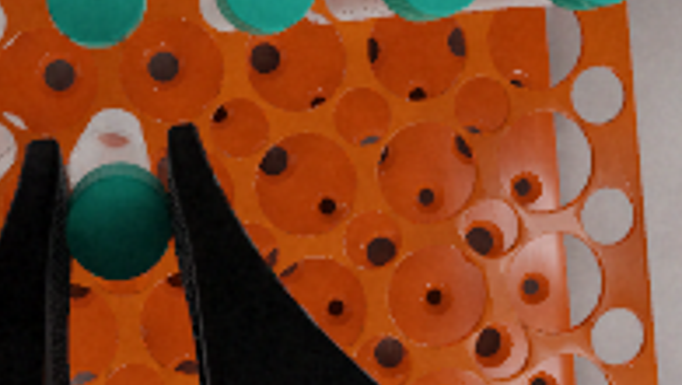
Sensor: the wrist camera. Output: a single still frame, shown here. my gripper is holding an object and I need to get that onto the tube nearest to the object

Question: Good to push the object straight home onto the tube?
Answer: Not yet. Move the object 2.2 mm left and 9.0 mm up in the image. Then slide it straight on.
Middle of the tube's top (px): (109, 168)
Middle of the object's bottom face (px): (119, 215)
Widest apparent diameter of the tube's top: 82 px
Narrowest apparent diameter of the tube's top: 80 px
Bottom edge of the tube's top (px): (109, 209)
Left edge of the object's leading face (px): (65, 215)
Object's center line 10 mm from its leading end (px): (118, 227)
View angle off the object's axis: 13°
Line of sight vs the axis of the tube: 9°
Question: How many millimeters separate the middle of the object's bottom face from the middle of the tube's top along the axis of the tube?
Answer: Can't tell exactly from nearly end-on: roughly 0 to 10 mm. A side view would help.
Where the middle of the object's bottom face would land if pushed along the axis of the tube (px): (119, 212)
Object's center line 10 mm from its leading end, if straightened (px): (119, 226)
